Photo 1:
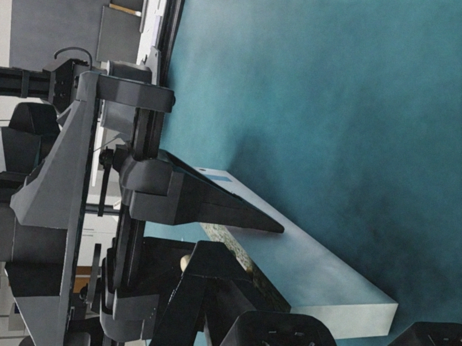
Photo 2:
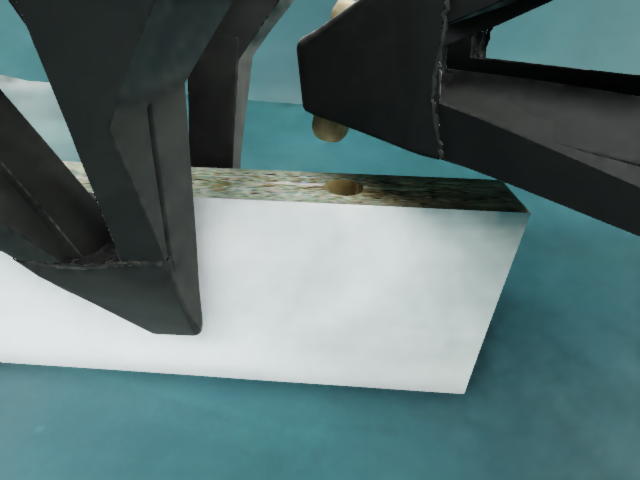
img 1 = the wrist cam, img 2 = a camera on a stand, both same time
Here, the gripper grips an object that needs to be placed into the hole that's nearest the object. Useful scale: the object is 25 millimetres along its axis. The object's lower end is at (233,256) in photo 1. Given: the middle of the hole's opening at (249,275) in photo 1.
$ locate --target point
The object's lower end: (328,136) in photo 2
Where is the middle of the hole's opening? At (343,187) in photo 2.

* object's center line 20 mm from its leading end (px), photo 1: (193,263)
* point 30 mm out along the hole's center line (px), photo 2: (353,19)
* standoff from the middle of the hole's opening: 8.2 mm
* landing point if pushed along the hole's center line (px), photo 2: (327,173)
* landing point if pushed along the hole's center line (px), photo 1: (249,257)
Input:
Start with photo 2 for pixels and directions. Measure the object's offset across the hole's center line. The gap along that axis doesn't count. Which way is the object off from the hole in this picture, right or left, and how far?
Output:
Left, 3.7 mm
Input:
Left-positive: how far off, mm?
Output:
3.7 mm
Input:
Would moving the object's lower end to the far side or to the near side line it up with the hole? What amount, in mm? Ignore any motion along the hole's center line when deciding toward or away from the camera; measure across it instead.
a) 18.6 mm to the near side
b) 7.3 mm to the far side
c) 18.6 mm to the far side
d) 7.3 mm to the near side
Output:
d
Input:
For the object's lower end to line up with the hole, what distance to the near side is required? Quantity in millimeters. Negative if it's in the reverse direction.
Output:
7.3
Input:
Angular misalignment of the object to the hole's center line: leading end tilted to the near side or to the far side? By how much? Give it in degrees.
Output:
far side, 6°
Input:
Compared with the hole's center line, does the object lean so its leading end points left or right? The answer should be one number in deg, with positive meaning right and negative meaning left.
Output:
-10
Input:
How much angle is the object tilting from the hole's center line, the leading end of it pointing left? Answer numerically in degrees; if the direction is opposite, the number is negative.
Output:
10
